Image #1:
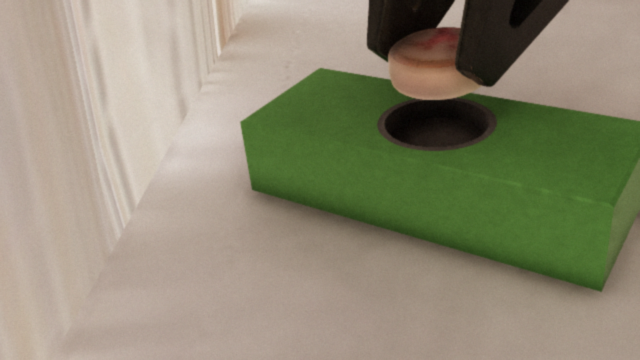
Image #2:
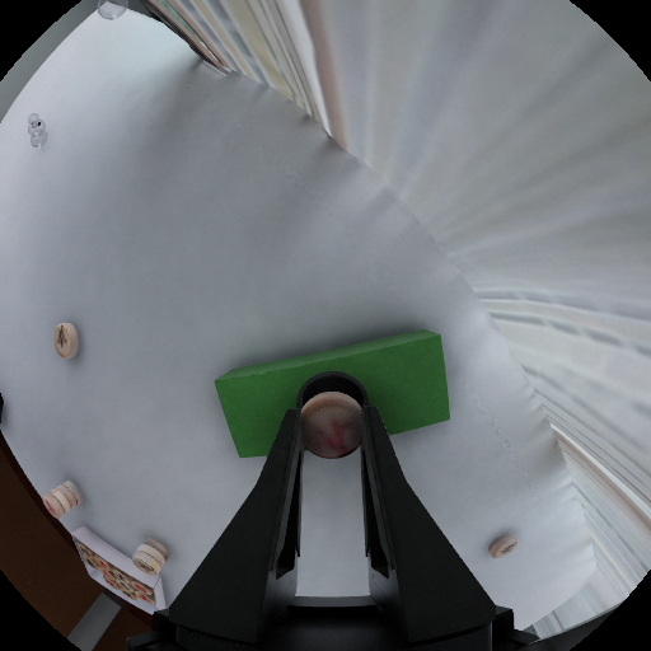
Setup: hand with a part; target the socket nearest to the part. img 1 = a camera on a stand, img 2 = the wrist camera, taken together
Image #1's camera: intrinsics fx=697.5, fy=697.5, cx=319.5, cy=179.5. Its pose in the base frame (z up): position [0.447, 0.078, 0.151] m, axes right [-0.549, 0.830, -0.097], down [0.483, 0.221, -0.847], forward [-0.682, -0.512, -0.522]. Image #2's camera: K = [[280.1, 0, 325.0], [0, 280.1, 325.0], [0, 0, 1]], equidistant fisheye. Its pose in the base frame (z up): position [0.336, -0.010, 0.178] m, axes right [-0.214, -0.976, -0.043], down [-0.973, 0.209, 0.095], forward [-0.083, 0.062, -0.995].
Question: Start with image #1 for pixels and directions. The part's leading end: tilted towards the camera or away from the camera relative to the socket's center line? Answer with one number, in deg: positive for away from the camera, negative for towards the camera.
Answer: 2

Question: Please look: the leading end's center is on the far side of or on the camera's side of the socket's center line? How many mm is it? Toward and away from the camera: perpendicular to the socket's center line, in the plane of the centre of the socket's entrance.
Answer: Far side, 1 mm

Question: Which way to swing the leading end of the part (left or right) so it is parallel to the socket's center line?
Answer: Left

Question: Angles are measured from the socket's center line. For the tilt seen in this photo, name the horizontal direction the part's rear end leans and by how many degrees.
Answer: Left, 3°
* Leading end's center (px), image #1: [440, 79]
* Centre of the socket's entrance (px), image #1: [436, 121]
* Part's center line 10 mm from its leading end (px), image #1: [437, 44]
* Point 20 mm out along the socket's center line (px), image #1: [435, 53]
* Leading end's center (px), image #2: [332, 421]
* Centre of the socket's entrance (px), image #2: [332, 406]
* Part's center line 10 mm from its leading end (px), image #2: [331, 430]
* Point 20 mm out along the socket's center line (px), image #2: [331, 425]
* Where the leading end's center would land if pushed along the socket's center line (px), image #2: [332, 410]
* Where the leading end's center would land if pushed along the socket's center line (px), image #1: [440, 119]

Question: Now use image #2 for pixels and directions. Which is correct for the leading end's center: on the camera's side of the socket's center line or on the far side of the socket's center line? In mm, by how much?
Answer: Far side, 2 mm

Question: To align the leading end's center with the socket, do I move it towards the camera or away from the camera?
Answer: Towards

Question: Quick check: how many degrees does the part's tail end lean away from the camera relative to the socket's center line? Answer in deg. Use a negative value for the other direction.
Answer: -4

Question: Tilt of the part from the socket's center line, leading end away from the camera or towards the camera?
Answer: Away
